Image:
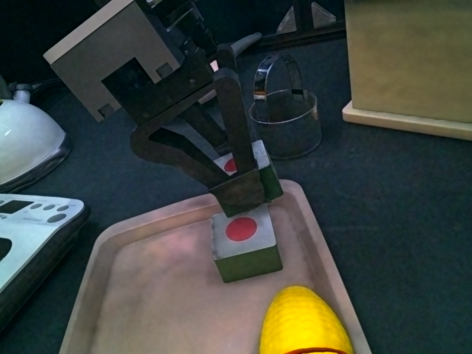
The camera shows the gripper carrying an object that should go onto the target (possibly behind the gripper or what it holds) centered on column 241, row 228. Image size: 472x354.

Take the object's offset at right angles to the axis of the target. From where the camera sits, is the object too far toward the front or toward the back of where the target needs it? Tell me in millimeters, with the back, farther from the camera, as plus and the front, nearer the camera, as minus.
+21.6 mm
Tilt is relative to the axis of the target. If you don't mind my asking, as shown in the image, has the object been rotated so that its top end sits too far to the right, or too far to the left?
Its top end sits 9° too far to the left.
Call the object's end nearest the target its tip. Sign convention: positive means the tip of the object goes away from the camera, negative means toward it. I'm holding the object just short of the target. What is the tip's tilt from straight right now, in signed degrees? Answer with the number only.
-9
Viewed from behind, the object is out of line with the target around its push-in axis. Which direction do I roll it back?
Clockwise
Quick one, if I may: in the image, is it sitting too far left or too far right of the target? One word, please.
right
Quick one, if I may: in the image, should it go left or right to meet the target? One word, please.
left
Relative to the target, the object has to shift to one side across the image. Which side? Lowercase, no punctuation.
left
